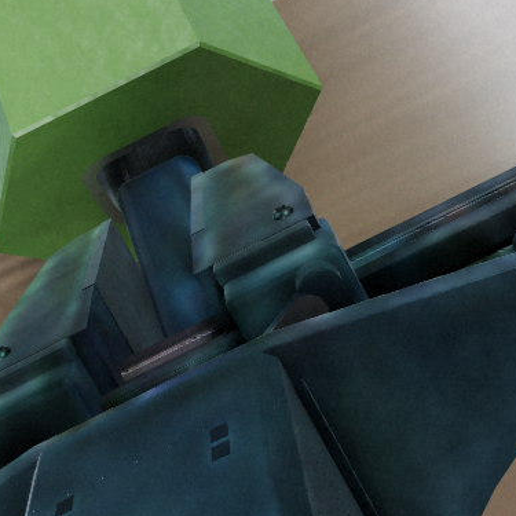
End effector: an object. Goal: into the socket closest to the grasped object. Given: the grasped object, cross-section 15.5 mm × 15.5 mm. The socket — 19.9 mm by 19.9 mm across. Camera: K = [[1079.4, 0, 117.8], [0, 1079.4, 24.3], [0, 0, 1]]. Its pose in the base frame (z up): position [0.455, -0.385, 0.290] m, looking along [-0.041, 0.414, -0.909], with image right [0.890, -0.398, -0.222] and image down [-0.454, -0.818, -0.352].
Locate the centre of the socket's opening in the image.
(157, 172)
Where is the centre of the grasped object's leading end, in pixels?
(163, 185)
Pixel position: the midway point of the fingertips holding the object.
(182, 249)
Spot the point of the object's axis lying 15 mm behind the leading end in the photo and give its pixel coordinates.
(188, 252)
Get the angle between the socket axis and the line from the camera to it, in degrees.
59
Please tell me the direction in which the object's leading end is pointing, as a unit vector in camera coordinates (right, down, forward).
[-0.26, -0.65, 0.71]
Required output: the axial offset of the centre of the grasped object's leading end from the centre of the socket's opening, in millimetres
3
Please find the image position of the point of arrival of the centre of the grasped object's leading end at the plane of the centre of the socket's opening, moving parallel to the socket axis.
(157, 171)
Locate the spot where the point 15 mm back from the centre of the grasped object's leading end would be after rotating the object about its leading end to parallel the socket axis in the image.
(194, 255)
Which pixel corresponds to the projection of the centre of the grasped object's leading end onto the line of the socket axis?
(163, 186)
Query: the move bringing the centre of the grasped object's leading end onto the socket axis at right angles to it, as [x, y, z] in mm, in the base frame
[0.0, -0.1, -0.3]
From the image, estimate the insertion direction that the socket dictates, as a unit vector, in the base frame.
[0.00, 0.97, -0.26]
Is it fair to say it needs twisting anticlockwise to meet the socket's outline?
No
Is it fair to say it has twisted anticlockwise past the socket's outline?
Yes
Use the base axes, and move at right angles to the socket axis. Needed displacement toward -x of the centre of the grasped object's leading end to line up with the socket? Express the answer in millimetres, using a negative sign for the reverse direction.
0
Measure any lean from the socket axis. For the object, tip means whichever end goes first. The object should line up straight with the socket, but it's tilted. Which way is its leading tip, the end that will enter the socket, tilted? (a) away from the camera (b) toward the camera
a
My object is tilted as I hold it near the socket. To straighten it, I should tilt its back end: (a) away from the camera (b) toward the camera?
a
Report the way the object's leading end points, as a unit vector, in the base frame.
[0.04, 0.93, -0.36]
